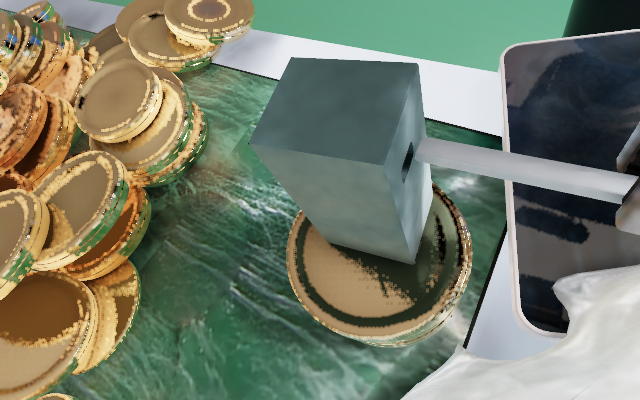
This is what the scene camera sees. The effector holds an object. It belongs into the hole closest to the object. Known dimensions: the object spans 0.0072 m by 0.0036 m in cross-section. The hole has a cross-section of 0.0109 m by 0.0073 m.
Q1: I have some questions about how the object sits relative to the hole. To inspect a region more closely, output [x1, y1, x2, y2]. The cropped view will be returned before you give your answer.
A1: [390, 40, 580, 230]
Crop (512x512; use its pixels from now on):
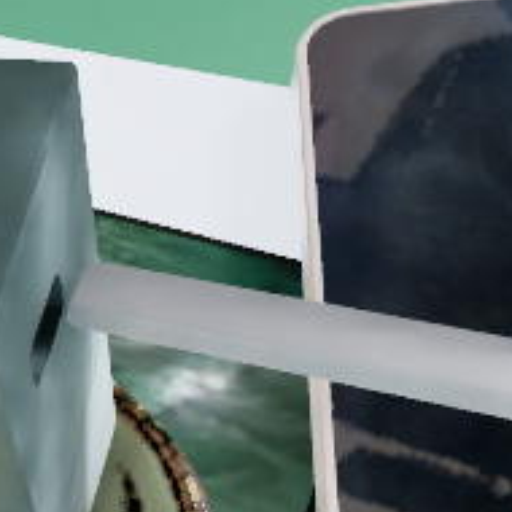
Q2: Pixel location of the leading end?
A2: (75, 291)
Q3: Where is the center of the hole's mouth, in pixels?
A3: (47, 330)
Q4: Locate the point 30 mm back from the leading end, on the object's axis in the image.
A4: (400, 356)
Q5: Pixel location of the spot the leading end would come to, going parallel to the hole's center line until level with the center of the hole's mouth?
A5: (58, 289)
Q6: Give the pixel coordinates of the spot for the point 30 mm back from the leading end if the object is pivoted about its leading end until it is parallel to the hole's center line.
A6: (406, 337)
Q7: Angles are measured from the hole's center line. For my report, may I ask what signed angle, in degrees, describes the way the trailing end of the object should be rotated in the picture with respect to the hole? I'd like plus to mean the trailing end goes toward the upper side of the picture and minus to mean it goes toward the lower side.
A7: +3°
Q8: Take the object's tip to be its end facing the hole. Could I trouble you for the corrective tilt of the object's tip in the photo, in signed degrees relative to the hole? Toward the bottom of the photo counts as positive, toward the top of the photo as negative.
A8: +3°
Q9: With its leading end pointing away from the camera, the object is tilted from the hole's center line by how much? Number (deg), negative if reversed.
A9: -3
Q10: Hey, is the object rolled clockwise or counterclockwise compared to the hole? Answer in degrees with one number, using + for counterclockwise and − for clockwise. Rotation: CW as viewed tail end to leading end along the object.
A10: -12
